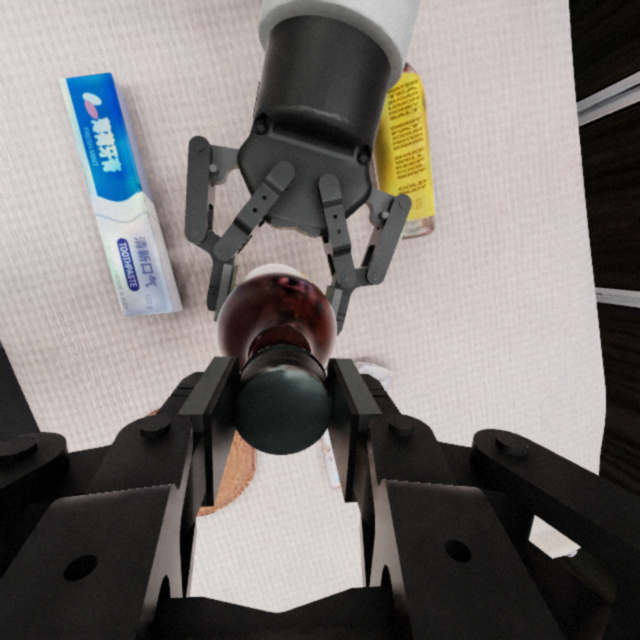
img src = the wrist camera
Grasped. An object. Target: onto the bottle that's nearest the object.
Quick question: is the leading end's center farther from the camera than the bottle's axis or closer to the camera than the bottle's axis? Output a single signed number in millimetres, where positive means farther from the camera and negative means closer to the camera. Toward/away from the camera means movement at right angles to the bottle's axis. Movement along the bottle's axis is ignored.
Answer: +3.6
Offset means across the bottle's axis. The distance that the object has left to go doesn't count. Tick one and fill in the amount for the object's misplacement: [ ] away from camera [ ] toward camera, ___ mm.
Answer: Away from camera, 3.6 mm
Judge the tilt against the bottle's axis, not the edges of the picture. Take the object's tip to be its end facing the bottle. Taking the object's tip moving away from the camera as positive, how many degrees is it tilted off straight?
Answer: -6°
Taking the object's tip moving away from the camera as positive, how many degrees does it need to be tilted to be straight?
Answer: 6°
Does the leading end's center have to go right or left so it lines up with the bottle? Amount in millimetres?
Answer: left, 0.4 mm
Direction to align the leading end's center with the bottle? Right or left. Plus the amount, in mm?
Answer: left, 0.4 mm
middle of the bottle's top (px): (281, 367)
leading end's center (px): (283, 385)
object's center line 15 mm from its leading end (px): (283, 409)
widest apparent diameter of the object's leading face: 89 px
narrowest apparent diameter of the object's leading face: 80 px
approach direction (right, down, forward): [-0.13, -0.18, 0.98]
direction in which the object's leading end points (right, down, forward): [-0.10, -0.28, 0.96]
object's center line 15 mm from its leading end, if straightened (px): (284, 404)
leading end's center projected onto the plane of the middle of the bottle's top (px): (282, 376)
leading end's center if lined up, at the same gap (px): (281, 375)
